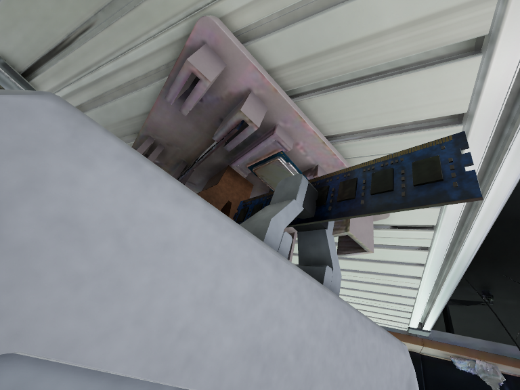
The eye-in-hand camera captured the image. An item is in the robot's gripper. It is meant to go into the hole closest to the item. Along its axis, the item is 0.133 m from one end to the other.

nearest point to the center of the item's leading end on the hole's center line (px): (236, 212)
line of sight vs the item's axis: 36 degrees
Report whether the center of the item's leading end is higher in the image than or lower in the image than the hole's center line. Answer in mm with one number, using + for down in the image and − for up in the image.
+3.0
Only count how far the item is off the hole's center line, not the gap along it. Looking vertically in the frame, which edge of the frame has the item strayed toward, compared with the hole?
The bottom edge
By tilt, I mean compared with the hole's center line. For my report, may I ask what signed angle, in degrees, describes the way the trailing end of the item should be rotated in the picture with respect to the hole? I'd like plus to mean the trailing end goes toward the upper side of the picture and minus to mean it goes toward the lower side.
+5°
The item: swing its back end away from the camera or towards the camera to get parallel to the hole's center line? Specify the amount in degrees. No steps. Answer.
away, 2 degrees
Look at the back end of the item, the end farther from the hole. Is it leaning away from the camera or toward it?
Toward it
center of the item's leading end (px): (233, 217)
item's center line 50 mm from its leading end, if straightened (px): (281, 198)
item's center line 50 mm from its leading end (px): (282, 206)
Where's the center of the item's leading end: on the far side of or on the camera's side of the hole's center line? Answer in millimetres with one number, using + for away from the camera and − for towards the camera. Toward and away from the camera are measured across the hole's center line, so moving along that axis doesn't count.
-3.8
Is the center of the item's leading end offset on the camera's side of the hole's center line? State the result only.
yes
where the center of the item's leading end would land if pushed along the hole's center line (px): (220, 223)
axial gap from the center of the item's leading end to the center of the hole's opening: 19.5 mm
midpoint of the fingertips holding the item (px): (308, 191)
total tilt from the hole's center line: 6 degrees
